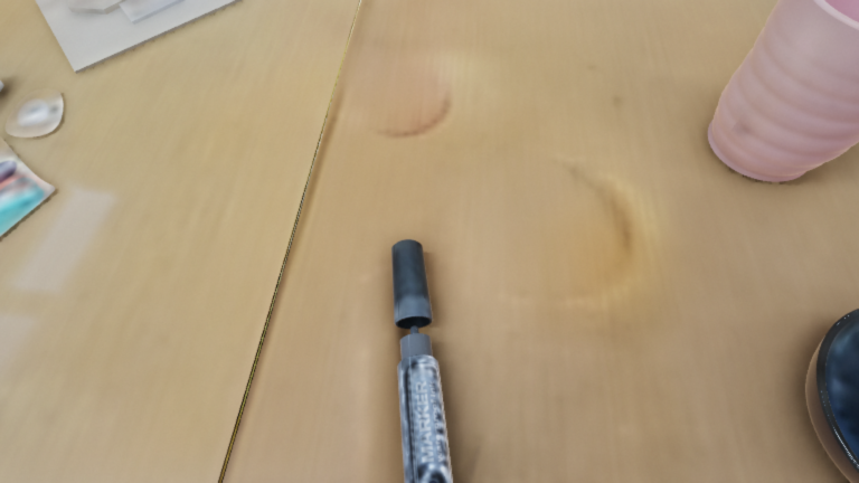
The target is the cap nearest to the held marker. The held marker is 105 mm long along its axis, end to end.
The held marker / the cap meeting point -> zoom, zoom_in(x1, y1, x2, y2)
zoom_in(320, 280, 470, 430)
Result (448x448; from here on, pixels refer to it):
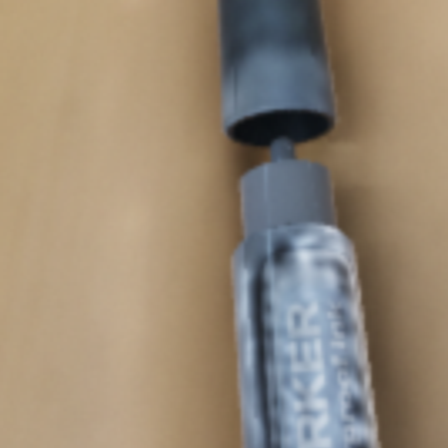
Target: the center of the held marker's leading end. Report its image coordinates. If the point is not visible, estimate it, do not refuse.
x=281, y=138
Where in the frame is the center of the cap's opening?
x=280, y=128
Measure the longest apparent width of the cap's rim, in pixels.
98 px
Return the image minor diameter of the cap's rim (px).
34 px
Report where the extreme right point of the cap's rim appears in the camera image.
x=330, y=123
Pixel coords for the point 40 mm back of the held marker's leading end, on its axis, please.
x=304, y=387
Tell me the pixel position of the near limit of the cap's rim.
x=279, y=111
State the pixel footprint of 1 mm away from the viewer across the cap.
2.1
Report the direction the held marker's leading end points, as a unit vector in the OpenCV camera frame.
[-0.10, -0.80, 0.59]
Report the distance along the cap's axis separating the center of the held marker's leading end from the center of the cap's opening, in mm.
1.9 mm
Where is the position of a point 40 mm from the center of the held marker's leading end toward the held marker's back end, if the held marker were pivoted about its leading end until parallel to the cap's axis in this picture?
x=305, y=394
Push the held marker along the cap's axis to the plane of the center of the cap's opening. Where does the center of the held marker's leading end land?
x=280, y=127
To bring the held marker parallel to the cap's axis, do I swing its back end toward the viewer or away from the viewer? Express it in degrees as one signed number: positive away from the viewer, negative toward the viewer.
6
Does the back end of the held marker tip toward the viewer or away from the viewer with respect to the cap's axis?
toward
